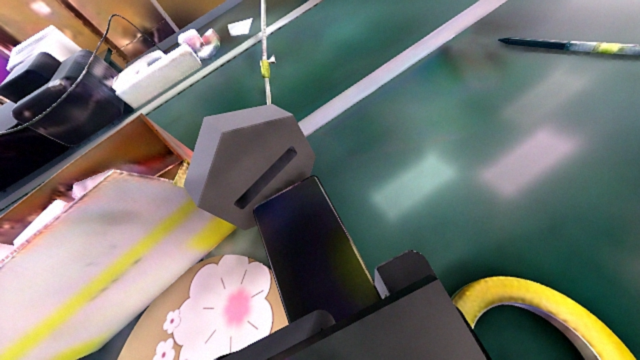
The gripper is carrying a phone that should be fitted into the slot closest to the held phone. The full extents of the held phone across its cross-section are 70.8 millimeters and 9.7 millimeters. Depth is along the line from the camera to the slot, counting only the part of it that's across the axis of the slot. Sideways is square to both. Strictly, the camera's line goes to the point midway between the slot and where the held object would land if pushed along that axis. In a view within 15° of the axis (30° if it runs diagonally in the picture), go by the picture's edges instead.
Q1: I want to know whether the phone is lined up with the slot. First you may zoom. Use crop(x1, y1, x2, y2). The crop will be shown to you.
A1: crop(140, 60, 440, 360)
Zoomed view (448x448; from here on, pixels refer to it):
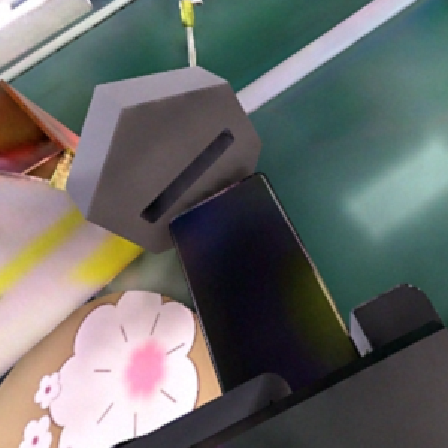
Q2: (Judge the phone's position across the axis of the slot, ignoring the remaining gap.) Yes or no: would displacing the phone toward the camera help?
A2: Yes
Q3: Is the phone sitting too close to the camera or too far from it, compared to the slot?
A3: Too far
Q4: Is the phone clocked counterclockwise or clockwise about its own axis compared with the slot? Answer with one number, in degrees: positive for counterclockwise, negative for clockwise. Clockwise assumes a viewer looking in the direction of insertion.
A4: 0
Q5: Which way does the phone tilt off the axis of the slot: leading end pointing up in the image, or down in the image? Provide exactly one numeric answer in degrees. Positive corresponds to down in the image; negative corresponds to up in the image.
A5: -22
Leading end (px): [216, 196]
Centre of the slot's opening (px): [190, 175]
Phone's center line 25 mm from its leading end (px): [230, 229]
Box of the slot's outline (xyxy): [138, 126, 235, 224]
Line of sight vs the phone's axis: 61°
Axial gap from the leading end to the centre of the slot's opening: 11.7 mm
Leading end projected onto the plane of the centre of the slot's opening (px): [206, 187]
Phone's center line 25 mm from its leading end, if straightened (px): [240, 217]
